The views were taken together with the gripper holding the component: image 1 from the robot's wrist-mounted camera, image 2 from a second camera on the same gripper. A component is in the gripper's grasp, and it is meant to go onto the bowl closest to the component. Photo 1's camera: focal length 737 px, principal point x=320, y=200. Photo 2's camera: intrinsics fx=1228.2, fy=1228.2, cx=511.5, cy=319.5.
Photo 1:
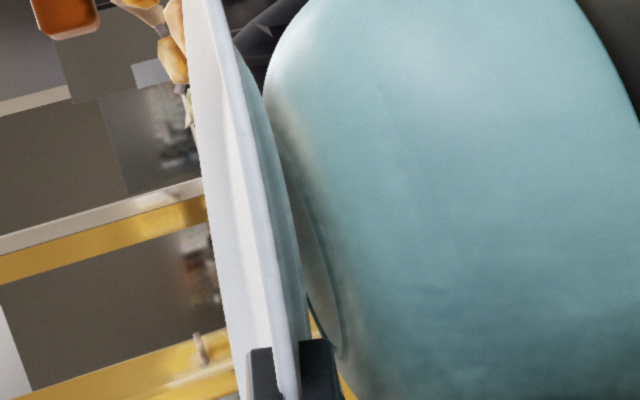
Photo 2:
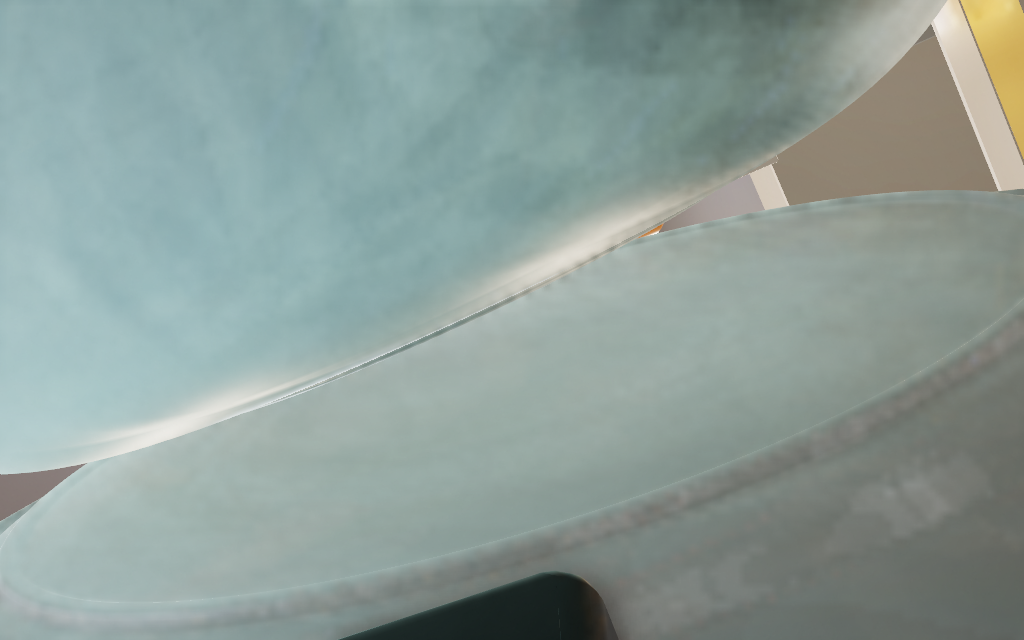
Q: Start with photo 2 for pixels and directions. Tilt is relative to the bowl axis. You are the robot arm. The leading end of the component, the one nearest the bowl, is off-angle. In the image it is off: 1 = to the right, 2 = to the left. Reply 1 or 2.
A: 1
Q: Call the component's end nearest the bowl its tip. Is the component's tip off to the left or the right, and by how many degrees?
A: The right, 7.1°
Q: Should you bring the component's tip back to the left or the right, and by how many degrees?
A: The left, 7.1°
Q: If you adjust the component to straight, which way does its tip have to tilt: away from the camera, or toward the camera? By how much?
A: Away from the camera, 3.1 degrees
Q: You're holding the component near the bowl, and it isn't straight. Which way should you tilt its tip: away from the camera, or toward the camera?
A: away
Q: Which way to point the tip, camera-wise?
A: Away from the camera.
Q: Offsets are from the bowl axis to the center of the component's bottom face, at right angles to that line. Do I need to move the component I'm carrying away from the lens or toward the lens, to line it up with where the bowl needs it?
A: I need to move it toward the lens.
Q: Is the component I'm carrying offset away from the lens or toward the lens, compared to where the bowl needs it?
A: It's offset away from the lens.
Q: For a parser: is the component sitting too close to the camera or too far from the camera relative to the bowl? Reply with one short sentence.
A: It is too far from the camera.
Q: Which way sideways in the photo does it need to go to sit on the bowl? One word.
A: left
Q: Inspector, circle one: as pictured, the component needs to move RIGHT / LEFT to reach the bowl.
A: Left
